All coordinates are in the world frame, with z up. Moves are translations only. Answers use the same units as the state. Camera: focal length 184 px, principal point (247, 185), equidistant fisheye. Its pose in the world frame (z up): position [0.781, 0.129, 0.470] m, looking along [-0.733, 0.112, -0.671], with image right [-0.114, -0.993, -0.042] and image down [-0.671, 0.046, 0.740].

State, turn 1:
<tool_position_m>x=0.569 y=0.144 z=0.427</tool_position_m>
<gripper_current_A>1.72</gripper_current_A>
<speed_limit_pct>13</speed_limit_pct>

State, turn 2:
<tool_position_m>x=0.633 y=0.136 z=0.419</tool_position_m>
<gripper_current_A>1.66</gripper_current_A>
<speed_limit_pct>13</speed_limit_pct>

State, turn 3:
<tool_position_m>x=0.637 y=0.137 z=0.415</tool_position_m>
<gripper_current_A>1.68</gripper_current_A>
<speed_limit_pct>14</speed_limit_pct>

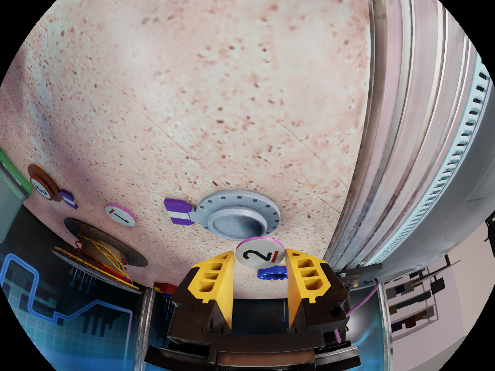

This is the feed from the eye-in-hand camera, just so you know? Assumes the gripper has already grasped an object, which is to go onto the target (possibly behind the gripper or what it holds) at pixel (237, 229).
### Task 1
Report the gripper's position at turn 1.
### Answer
x=0.569 y=0.144 z=0.427

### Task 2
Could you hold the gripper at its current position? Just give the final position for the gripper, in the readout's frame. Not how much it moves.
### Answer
x=0.637 y=0.137 z=0.415

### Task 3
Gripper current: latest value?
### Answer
1.68 A
